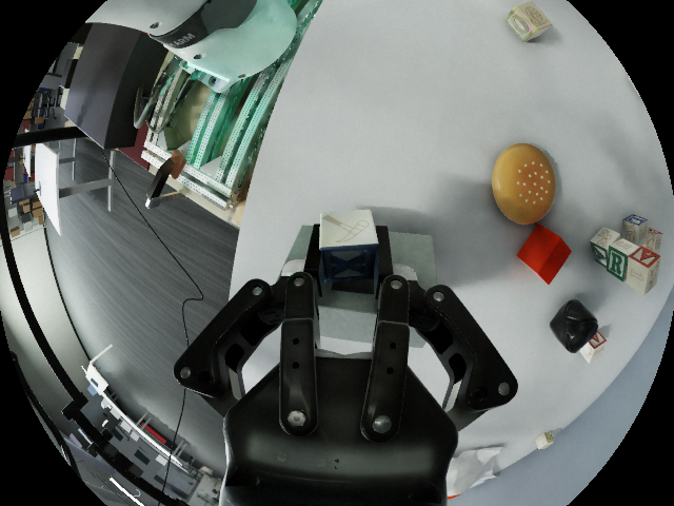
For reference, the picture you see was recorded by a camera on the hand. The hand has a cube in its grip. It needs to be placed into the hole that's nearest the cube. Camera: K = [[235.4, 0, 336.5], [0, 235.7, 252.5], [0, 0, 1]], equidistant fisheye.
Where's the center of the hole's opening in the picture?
[355, 270]
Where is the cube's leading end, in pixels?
[348, 262]
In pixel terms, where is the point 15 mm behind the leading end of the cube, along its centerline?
[348, 245]
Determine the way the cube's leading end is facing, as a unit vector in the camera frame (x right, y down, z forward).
[0.05, 0.69, 0.72]
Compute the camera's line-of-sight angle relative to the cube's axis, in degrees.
42
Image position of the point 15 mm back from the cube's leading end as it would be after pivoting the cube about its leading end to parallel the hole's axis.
[347, 245]
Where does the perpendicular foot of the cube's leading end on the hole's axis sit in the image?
[355, 268]
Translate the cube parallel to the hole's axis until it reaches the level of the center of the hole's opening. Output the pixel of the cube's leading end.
[348, 264]
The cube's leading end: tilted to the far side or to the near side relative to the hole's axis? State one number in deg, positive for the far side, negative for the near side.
0
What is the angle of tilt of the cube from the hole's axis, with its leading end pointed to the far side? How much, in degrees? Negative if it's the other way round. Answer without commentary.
0
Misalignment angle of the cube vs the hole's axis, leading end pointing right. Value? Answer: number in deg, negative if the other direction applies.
-1
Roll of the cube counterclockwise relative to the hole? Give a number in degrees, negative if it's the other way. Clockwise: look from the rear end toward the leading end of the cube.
13
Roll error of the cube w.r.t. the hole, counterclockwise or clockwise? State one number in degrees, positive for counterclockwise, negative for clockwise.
13
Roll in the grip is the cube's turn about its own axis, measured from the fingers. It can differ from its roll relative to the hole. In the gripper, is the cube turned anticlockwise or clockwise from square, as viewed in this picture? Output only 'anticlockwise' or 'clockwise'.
anticlockwise
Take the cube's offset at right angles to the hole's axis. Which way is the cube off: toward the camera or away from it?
Away from the camera, 5.3 mm.
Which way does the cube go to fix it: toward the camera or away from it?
Toward the camera, 5.3 mm.
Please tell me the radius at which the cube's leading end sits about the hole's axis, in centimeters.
0.66
